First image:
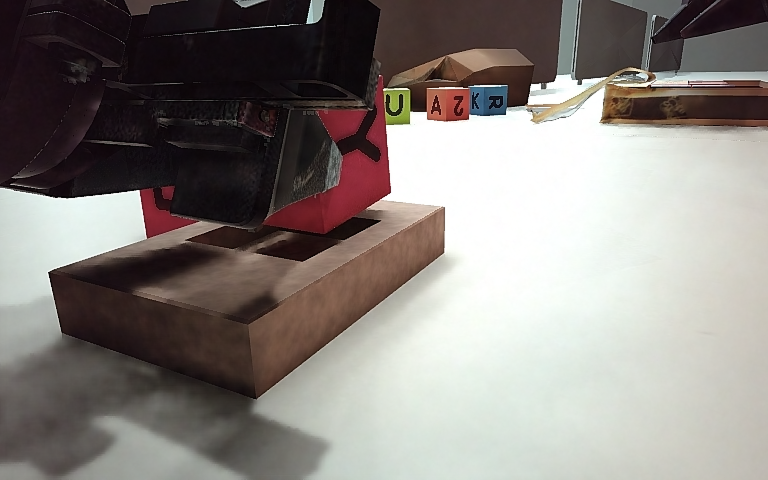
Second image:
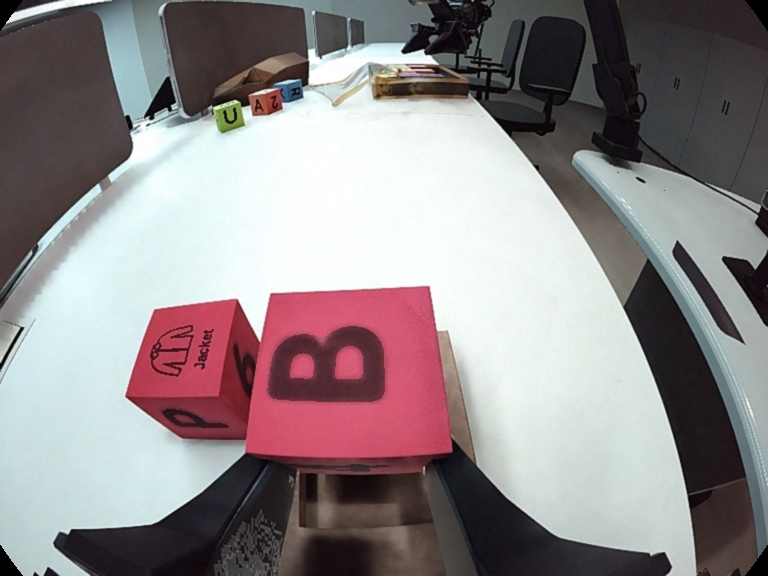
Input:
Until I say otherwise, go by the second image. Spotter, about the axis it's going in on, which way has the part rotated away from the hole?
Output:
Clockwise
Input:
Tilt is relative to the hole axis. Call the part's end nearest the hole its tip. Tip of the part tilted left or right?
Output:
Right
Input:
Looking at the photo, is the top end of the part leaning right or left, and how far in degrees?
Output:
Left, 1.7°
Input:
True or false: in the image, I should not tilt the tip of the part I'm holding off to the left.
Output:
False
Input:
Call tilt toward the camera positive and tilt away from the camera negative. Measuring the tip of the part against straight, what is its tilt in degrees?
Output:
-5.7°
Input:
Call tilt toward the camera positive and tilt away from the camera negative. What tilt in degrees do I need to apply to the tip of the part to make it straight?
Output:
+5.7°
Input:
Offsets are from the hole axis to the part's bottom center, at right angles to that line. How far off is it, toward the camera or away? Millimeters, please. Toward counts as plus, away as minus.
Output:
-18.4 mm
